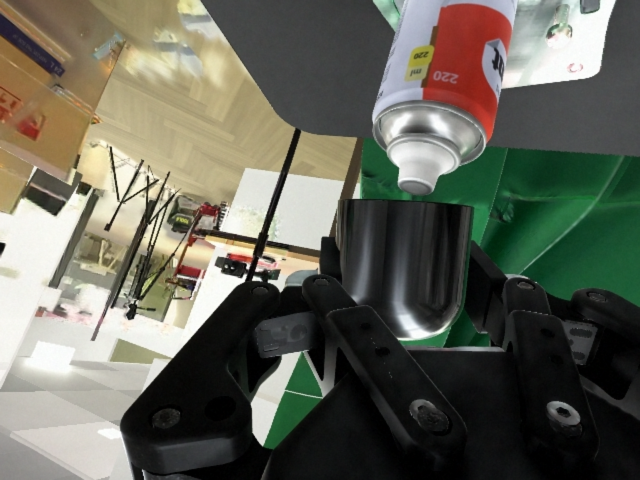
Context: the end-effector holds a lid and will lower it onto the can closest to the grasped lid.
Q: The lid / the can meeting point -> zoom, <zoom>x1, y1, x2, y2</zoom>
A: <zoom>250, 60, 540, 350</zoom>
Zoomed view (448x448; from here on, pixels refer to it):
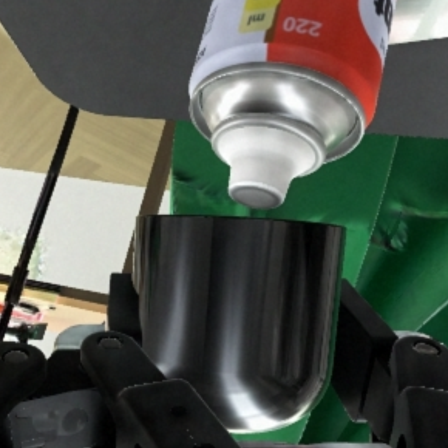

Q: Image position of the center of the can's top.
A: [254, 198]

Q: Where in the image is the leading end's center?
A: [237, 222]

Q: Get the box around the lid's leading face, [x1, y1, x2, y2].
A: [135, 214, 346, 229]

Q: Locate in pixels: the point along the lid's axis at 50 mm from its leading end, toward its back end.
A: [223, 411]

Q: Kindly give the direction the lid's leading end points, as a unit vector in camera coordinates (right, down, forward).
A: [0.06, -1.00, -0.05]

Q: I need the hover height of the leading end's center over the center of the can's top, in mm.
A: 12.0 mm

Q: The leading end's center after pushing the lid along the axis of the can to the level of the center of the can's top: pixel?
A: [247, 181]

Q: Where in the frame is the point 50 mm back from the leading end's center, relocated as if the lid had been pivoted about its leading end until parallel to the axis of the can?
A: [191, 411]

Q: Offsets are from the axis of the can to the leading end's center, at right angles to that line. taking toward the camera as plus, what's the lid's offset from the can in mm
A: +9.2 mm

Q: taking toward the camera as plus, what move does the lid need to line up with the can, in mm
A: -9.2 mm

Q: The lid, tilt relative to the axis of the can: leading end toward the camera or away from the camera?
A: toward

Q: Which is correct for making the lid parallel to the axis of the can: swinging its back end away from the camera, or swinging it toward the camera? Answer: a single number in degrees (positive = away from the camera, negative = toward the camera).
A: -19

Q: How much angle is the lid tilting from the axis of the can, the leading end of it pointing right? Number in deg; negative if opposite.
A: -9

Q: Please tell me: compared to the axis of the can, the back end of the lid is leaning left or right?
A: right

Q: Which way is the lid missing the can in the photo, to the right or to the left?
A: It's missing it to the left.

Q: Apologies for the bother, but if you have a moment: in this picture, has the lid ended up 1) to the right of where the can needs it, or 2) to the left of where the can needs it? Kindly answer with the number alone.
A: 2
